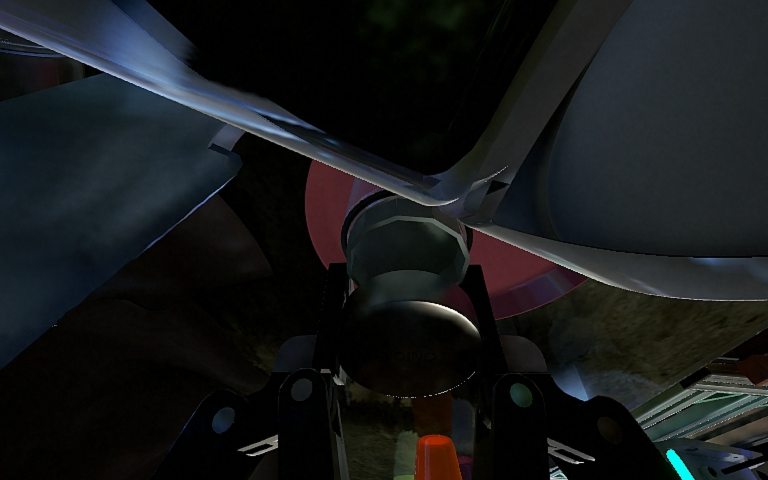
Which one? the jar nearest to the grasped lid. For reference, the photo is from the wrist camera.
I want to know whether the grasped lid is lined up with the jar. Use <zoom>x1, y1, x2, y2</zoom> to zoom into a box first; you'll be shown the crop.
<zoom>300, 130, 590, 420</zoom>
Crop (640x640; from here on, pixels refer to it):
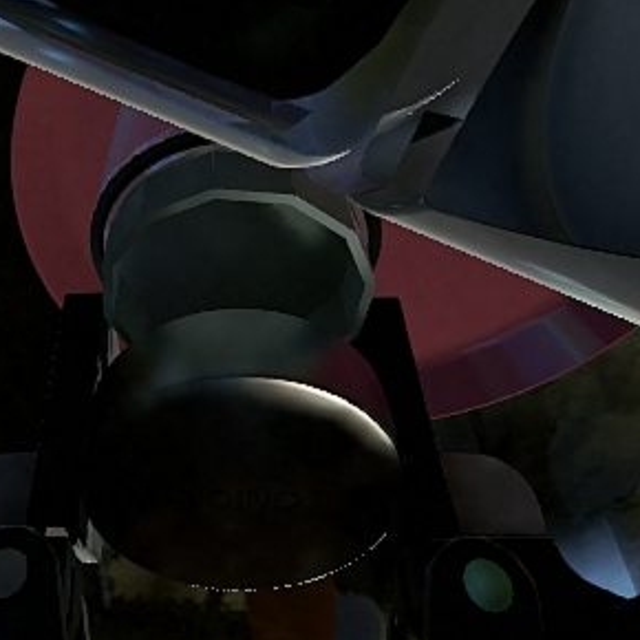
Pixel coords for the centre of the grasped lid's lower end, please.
(237, 425)
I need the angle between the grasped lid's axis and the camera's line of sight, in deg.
47°
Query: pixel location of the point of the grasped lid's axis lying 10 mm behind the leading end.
(240, 481)
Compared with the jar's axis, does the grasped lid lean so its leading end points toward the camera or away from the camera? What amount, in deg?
Away, 9°
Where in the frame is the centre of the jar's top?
(236, 301)
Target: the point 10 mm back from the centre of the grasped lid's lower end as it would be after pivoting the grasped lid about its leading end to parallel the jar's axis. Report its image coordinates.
(238, 488)
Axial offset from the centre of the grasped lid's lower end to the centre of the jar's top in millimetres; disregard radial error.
6.6 mm
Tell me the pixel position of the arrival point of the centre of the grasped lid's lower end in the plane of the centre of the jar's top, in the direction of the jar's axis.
(236, 389)
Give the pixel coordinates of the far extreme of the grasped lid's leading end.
(240, 518)
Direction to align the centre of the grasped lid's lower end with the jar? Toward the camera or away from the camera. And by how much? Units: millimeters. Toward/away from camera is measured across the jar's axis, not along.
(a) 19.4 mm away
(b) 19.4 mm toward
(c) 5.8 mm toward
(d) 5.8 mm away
b
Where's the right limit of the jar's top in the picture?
(375, 297)
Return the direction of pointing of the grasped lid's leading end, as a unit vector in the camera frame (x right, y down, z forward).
[0.03, -0.51, 0.86]
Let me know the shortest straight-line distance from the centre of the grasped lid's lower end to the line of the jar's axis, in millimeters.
19.5 mm
